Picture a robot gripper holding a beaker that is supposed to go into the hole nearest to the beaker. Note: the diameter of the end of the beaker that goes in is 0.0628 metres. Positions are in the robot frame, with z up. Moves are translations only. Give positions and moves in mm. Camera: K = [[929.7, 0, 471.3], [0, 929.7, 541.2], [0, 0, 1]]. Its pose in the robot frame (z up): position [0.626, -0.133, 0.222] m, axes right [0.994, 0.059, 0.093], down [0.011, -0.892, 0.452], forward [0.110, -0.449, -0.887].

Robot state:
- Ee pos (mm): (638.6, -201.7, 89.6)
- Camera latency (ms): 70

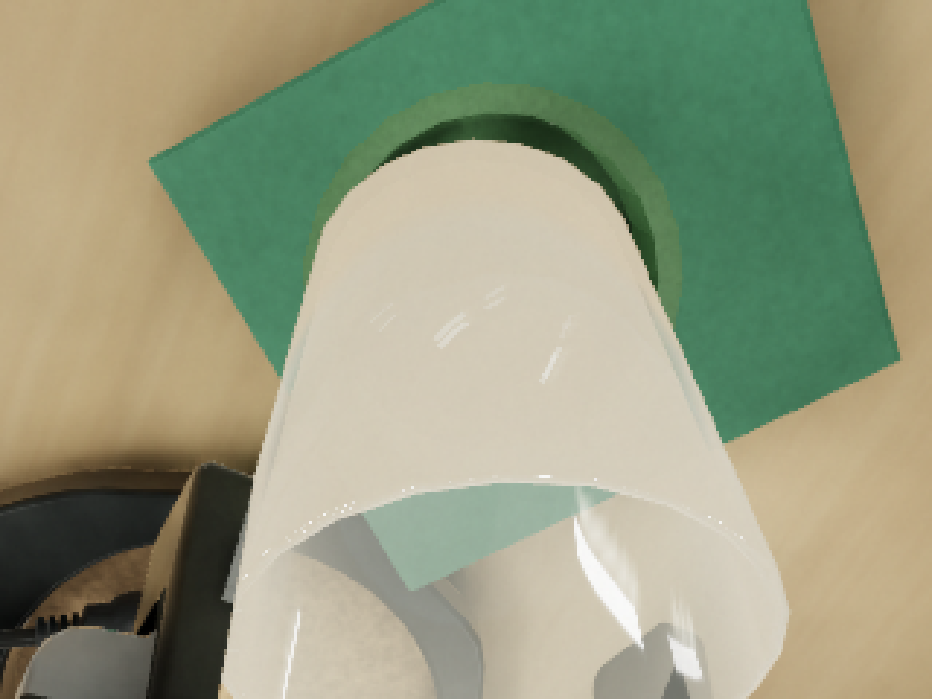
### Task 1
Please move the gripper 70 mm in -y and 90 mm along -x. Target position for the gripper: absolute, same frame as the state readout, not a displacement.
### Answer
(548.6, -271.7, 89.6)
